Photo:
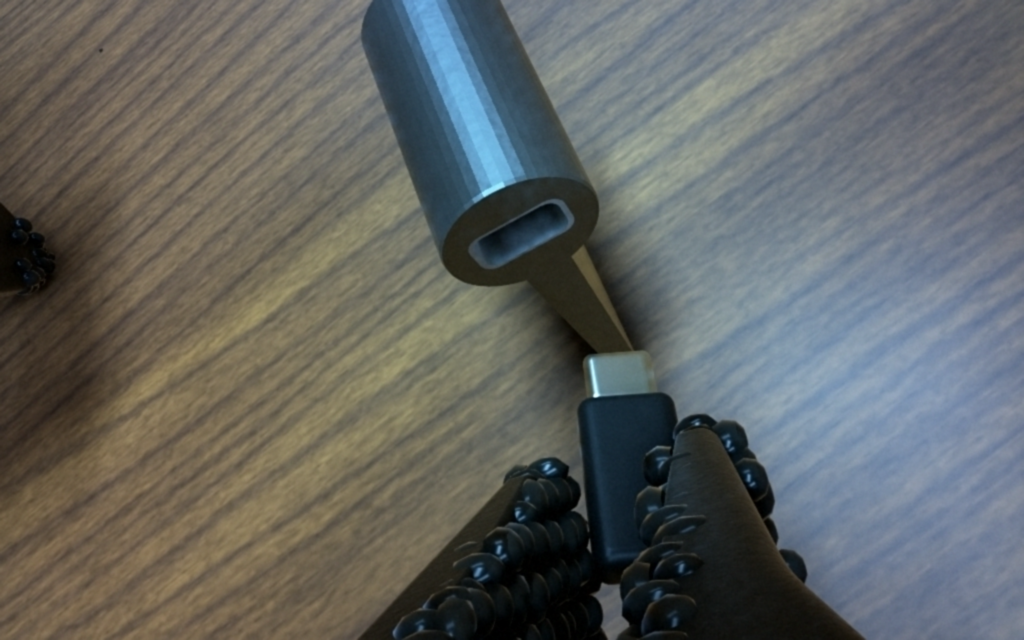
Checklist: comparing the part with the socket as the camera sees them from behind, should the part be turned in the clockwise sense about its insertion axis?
No
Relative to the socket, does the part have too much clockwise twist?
Yes.
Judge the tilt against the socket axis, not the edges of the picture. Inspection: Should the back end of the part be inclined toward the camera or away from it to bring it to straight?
The back end should be inclined 14° away from the camera.
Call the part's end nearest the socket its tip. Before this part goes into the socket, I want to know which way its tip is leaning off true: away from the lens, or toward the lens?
Away from the lens
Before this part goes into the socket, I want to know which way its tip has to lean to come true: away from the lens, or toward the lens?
Toward the lens
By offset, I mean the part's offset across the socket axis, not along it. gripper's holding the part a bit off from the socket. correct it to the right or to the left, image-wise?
to the left
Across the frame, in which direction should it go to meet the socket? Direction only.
left
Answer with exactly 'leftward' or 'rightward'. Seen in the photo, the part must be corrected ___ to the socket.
leftward
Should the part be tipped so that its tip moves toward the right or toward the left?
Its tip should move toward the left.
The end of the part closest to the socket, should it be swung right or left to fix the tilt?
It should be swung left.
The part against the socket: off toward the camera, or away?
away
